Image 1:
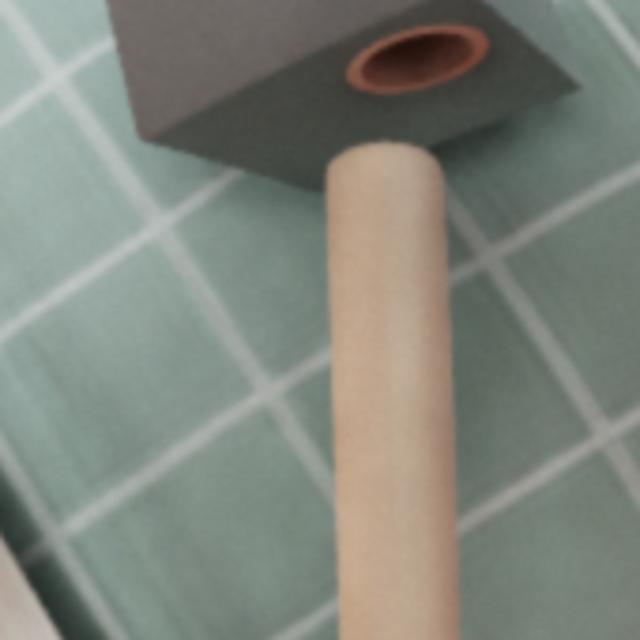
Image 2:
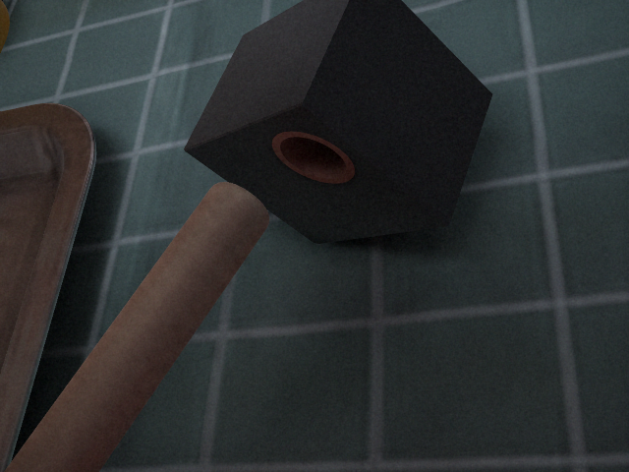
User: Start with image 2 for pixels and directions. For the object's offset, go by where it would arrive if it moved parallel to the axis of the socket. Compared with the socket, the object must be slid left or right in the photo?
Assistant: Right
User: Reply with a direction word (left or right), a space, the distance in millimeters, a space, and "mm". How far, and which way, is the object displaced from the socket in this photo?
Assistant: left 10.4 mm
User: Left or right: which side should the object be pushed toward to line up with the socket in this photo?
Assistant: right
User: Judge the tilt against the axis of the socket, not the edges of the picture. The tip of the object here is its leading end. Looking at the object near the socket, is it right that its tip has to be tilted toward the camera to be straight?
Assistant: No
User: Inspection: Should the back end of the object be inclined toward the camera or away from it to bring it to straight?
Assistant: The back end should be inclined 7° toward the camera.
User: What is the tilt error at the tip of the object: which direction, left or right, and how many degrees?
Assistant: Right, 10°
